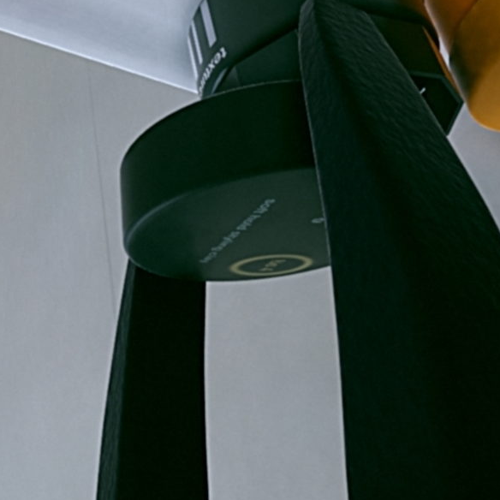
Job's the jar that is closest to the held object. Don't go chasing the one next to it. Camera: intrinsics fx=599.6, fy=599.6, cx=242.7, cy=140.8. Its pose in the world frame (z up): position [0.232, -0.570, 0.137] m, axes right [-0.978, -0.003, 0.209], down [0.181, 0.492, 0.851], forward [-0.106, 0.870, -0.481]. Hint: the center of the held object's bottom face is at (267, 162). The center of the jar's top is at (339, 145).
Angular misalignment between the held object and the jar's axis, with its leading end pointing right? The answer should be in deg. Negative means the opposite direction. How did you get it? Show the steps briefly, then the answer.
Leading end at (267, 162)
10 mm back along its center line: (274, 198)
If it were straight, that would be at (277, 197)
The difference has a component of 2.9 px left
At about 4.1 px/mm, that's 2.9 / 4.1 = 0.7 mm
Its back end leans asin(0.7 / 10) = 4° that way, so its leading end points right
Answer: +4

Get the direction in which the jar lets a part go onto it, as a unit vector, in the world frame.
[0.00, 0.00, -1.00]

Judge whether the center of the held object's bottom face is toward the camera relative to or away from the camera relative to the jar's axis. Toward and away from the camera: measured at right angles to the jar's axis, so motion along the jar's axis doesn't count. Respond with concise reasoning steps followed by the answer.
Leading end at (267, 162), jar at (339, 145)
Gap along the axis ≈ 3.4 mm
Pushed straight on, it lands at (264, 150)
Its miss has a component of 16.9 px toward the camera
Scale that way ≈ 1.73 px/mm
Offset = 16.9 / 1.73 = 9.8 mm
Answer: Toward

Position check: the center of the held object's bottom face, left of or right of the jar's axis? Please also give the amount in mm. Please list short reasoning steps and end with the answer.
Leading end at (267, 162), jar at (339, 145)
Gap along the axis ≈ 3.4 mm
Pushed straight on, it lands at (264, 150)
Its miss has a component of 73.6 px left
Scale that way ≈ 3.87 px/mm
Offset = 73.6 / 3.87 = 19.0 mm
Answer: Left, 19.0 mm

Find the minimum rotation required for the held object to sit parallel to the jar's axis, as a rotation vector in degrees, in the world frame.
[1, -4, 0]

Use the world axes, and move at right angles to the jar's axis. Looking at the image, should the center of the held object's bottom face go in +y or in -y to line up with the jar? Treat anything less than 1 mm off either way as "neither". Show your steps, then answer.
Move right ≈ 19.0 mm, along [-0.97, -0.22, 0.00]
Move away from the camera ≈ 9.8 mm, along [-0.22, 0.97, 0.00]
y: 19.0 × -0.22 + 9.8 × 0.97 = 5.3 mm
Answer: +y

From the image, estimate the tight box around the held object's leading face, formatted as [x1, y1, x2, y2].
[120, 77, 413, 218]

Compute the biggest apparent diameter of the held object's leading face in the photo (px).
297 px

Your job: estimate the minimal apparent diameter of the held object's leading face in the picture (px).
133 px

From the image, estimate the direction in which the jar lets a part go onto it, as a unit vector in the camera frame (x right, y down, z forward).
[-0.21, -0.85, 0.48]

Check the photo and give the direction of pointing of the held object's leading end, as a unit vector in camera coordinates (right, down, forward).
[-0.14, -0.87, 0.48]
